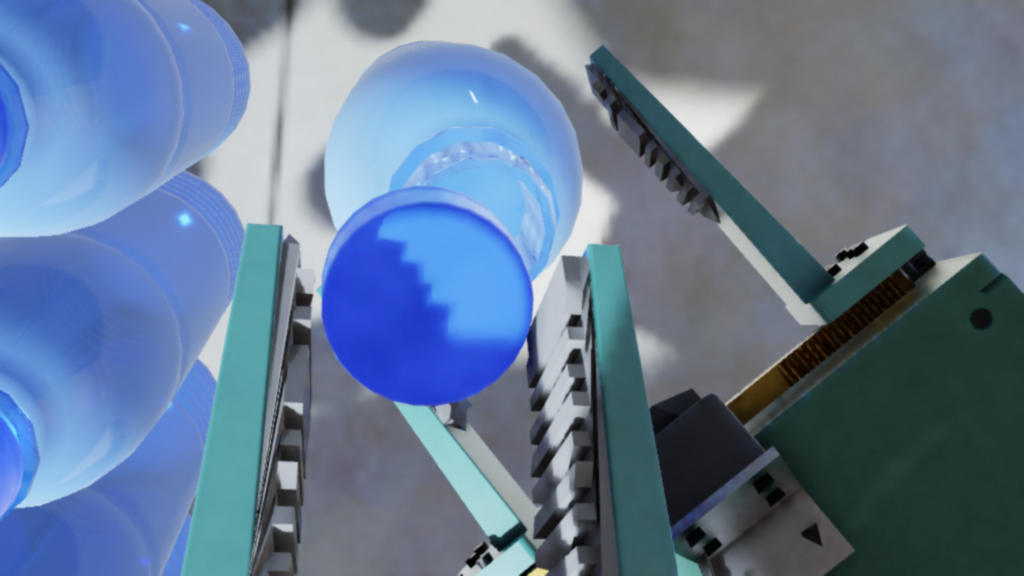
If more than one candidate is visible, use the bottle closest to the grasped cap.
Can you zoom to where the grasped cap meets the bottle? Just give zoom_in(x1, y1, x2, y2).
zoom_in(130, 0, 610, 480)
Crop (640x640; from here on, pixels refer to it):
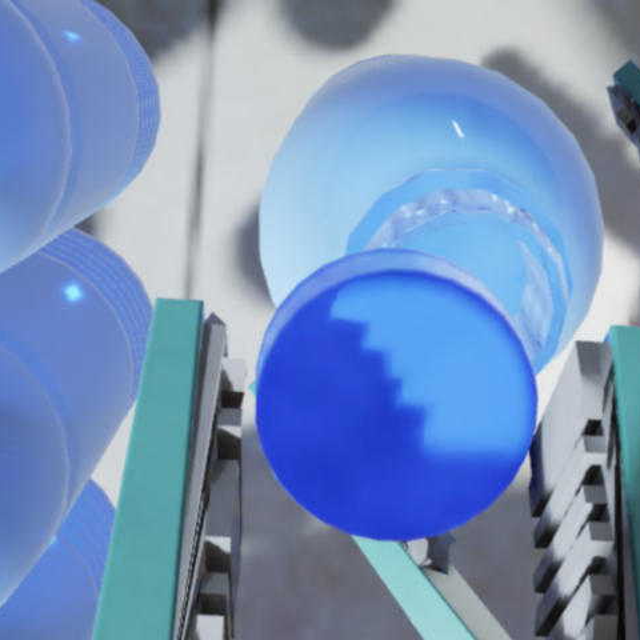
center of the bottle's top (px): [468, 310]
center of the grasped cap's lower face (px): [392, 380]
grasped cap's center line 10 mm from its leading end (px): [398, 404]
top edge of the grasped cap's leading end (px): [388, 246]
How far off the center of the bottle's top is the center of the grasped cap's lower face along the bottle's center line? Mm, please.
Hard to tell when looking along the axis: probably 13 to 29 mm. A look from the side would help.
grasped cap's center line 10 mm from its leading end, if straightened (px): [395, 405]
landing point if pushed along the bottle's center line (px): [387, 345]
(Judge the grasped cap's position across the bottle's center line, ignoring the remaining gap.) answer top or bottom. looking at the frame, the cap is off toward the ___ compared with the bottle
bottom
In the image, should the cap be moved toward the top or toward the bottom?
Top
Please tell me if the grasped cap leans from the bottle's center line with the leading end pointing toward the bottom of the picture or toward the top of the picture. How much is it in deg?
1 degree down
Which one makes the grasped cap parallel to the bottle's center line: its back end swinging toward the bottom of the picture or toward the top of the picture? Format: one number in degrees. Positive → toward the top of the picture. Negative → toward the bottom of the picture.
-1
